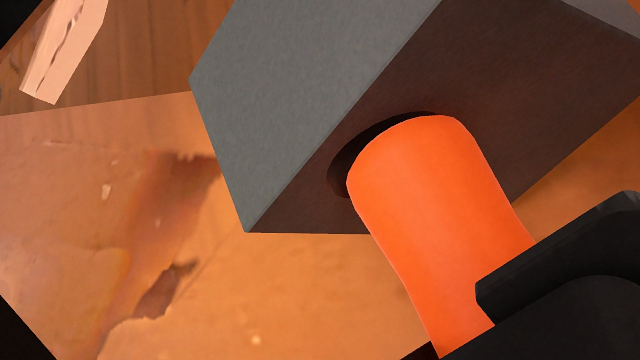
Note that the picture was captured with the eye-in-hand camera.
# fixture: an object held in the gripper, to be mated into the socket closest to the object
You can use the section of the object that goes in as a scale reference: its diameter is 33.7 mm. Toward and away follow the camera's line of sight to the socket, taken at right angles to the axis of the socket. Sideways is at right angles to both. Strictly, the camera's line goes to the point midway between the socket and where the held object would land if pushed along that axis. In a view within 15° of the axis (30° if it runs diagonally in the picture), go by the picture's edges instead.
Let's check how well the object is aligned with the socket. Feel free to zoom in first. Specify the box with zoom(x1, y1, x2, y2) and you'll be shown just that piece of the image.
zoom(270, 0, 530, 260)
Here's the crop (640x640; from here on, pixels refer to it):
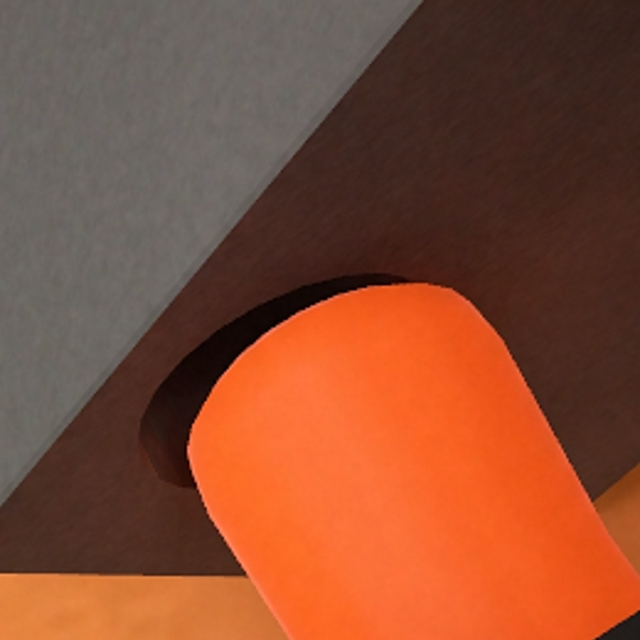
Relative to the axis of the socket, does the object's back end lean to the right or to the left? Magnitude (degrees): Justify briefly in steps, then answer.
Leading end at (324, 380)
30 mm back along its center line: (468, 620)
If it were straight, that would be at (462, 624)
The difference has a component of 7.1 px to the right
At about 10.8 px/mm, that's 7.1 / 10.8 = 0.7 mm
Its back end leans asin(0.7 / 30) = 1° that way, so its leading end points to the left
Final answer: Right, 1°
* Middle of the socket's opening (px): (292, 388)
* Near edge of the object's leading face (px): (286, 308)
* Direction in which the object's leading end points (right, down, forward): [-0.38, -0.77, 0.52]
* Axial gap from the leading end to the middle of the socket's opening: 1.4 mm
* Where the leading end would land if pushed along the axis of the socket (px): (319, 370)
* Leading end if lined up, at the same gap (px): (298, 399)
